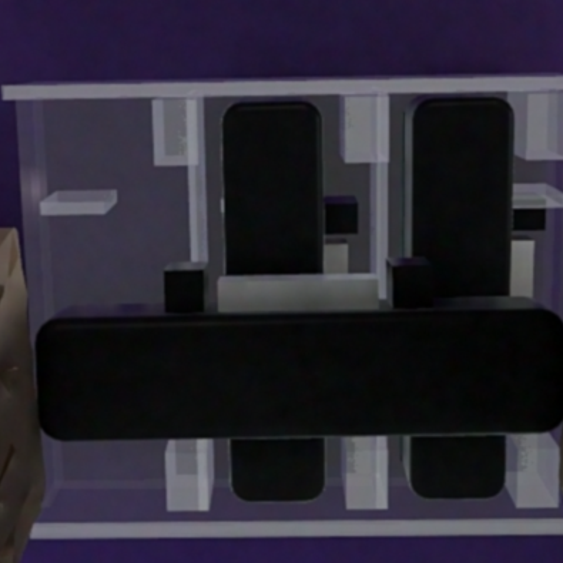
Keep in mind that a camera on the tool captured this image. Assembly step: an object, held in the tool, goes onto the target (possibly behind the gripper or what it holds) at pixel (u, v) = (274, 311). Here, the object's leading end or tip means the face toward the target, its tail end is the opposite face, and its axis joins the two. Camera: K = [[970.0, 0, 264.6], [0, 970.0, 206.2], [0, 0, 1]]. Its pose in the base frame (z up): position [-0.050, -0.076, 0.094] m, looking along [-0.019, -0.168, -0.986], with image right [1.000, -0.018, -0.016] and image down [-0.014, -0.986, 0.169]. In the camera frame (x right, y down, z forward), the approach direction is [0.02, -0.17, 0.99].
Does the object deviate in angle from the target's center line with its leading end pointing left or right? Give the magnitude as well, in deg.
0°
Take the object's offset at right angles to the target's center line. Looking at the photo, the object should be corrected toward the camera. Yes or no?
No
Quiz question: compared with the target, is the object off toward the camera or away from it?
Toward it
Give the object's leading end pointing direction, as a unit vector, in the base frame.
[0.00, -0.09, -1.00]
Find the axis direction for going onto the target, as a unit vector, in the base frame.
[0.00, 0.00, -1.00]
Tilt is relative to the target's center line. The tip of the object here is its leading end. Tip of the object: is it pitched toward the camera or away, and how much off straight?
Away, 5°
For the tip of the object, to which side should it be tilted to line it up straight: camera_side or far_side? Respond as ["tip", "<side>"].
["tip", "camera_side"]
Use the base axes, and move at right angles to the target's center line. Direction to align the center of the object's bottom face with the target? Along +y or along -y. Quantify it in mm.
1.6 mm -y
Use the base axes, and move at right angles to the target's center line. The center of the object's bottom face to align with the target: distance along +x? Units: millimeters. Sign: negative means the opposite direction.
-2.0
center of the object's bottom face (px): (298, 336)
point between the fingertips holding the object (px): (299, 358)
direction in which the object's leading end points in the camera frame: [0.02, -0.08, 1.00]
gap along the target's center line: 13.1 mm
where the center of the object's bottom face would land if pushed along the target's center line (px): (295, 294)
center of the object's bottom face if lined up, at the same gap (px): (273, 355)
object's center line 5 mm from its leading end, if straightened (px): (299, 356)
